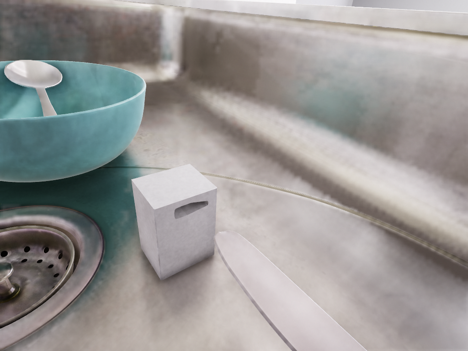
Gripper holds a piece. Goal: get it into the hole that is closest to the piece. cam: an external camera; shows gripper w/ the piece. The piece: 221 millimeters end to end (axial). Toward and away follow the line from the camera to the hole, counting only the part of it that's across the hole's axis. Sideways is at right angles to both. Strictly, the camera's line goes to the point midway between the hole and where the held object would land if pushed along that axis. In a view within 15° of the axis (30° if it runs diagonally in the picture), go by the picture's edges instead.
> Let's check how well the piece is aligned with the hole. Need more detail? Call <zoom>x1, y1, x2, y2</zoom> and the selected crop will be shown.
<zoom>120, 160, 290, 330</zoom>
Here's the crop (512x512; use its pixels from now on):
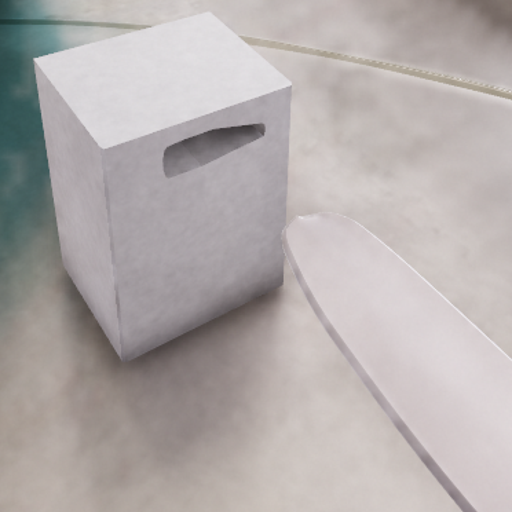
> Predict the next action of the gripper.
It's lined up and straight, so push it straight in.
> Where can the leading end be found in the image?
(297, 217)
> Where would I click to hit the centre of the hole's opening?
(216, 144)
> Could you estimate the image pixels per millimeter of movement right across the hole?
5.9
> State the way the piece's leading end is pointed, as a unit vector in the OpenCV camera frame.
[-0.61, -0.43, 0.67]
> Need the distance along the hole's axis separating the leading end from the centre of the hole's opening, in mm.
24
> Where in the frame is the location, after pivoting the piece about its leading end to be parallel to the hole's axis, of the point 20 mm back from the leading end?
(380, 303)
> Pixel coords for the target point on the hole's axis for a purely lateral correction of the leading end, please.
(295, 229)
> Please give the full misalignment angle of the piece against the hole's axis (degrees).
1
